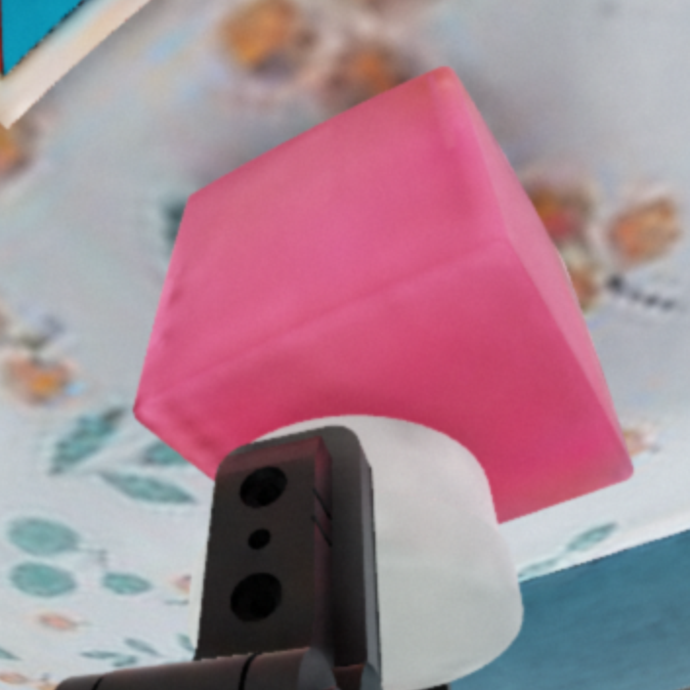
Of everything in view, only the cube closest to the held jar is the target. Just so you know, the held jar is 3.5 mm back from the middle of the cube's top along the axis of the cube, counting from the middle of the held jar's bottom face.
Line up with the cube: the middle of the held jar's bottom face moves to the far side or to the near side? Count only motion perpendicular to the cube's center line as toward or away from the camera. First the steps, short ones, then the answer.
Leading end at (350, 501), cube at (405, 449)
Gap along the axis ≈ 3.5 mm
Pushed straight on, it lands at (350, 486)
Its miss has a component of 33.3 px to the far side
Scale that way ≈ 3.26 px/mm
Offset = 33.3 / 3.26 = 10.2 mm
Final answer: near side
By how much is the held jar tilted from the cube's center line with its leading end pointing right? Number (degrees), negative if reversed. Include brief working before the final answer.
Leading end at (350, 501)
10 mm back along its center line: (352, 545)
If it were straight, that would be at (352, 546)
The difference has a component of 0.4 px right
At about 5.48 px/mm, that's 0.4 / 5.48 = 0.1 mm
Its rear end leans asin(0.1 / 10) = 1° that way, so its leading end points left
Final answer: -1
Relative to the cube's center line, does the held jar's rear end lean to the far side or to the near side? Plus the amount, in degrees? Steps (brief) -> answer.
If it were straight, the held jar would be seen about 55° from end-on
It's seen about 53° from end-on
Its rear end leans 55 - 53 = 2° to the near side, so its leading end points to the far side
Final answer: near side, 2 degrees
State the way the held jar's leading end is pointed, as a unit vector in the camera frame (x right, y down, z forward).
[-0.07, -0.79, 0.61]
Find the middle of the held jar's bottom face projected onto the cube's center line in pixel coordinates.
(407, 464)
